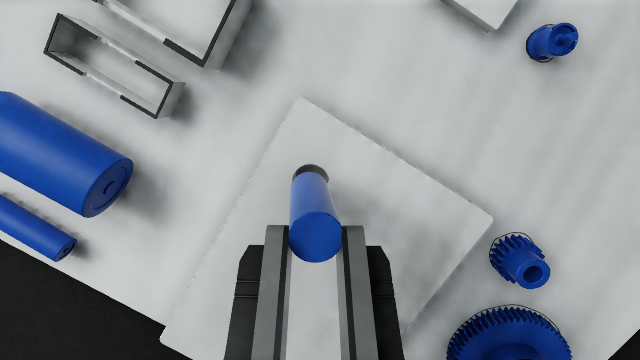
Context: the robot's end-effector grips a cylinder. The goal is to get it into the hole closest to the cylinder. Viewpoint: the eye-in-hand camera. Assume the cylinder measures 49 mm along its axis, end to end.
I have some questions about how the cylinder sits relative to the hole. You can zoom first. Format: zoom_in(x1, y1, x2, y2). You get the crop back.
zoom_in(260, 130, 380, 250)
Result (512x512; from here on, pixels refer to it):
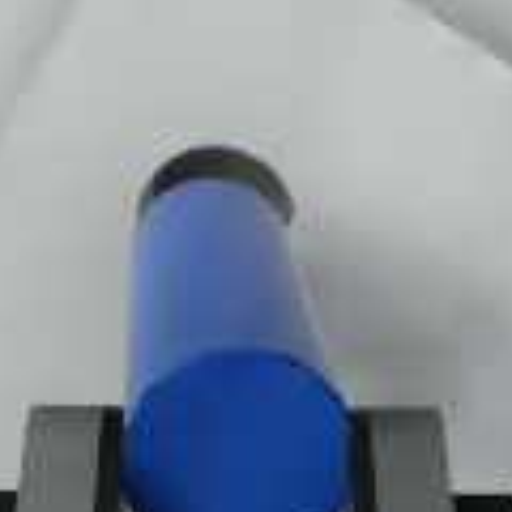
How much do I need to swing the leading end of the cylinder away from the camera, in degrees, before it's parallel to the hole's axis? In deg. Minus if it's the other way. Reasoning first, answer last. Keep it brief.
Leading end at (209, 255)
30 mm back along its center line: (224, 361)
If it were straight, that would be at (181, 361)
The difference has a component of 10.8 px toward the camera
At about 11.78 px/mm, that's 10.8 / 11.78 = 0.9 mm
Its back end leans asin(0.9 / 30) = 2° that way, so its leading end points away from the camera
Final answer: -2
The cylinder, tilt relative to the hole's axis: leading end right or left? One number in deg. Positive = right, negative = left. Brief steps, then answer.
Leading end at (209, 255)
30 mm back along its center line: (224, 361)
If it were straight, that would be at (181, 361)
The difference has a component of 42.2 px right
At about 12.55 px/mm, that's 42.2 / 12.55 = 3.4 mm
Its back end leans asin(3.4 / 30) = 7° that way, so its leading end points left
Final answer: -7
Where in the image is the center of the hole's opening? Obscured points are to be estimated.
(216, 223)
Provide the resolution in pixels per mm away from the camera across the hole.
8.9
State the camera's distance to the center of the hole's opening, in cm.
15.7 cm
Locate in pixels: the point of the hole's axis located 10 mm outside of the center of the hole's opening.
(209, 249)
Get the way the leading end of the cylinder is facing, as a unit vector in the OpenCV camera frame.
[-0.07, -0.25, 0.96]
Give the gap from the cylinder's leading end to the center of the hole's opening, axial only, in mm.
12.1 mm
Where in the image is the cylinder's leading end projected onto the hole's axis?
(207, 255)
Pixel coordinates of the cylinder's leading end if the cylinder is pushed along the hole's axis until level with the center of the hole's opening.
(218, 223)
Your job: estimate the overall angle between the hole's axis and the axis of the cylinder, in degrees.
7°
